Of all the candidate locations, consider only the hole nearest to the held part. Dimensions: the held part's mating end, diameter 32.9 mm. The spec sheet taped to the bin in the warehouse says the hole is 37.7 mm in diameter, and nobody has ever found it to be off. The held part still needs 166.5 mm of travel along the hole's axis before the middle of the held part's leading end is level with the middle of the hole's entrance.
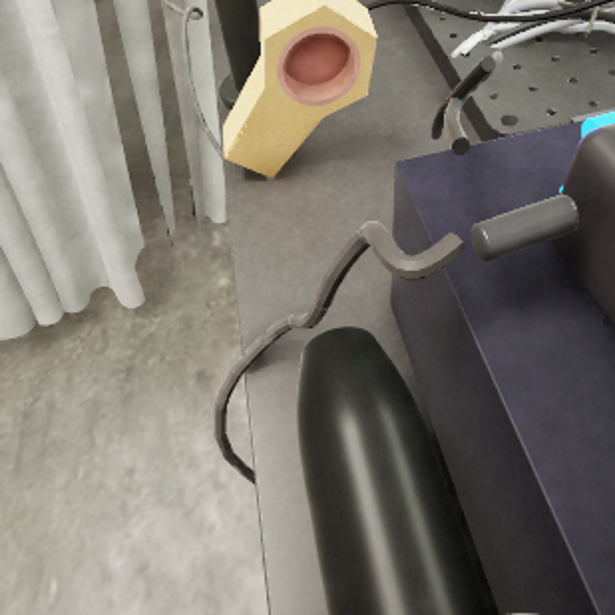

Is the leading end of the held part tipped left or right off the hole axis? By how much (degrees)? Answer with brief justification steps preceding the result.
Leading end at x=337, y=345
50 mm back along its center line: x=374, y=493
If it were straight, that would be at x=363, y=496
The difference has a component of 11.6 px right
At about 3.54 px/mm, that's 11.6 / 3.54 = 3.3 mm
Its tail end leans asin(3.3 / 50) = 4° that way, so its leading end points left
=> 4 deg left

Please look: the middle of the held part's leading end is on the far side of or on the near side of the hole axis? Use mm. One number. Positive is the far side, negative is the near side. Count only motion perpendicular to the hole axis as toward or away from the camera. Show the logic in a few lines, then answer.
Leading end at x=337, y=345, hole at x=318, y=68
Gap along the axis ≈ 166.5 mm
Pushed straight in, it lands at x=289, y=69
Its miss has a component of 6.4 px to the near side
Scale that way ≈ 1.77 px/mm
Offset = 6.4 / 1.77 = 3.6 mm
=> -3.6

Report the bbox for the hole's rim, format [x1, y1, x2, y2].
[283, 33, 354, 100]

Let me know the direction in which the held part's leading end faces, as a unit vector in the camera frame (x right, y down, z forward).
[-0.18, -0.78, 0.60]

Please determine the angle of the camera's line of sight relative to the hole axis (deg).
32

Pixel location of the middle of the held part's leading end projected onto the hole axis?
x=382, y=341
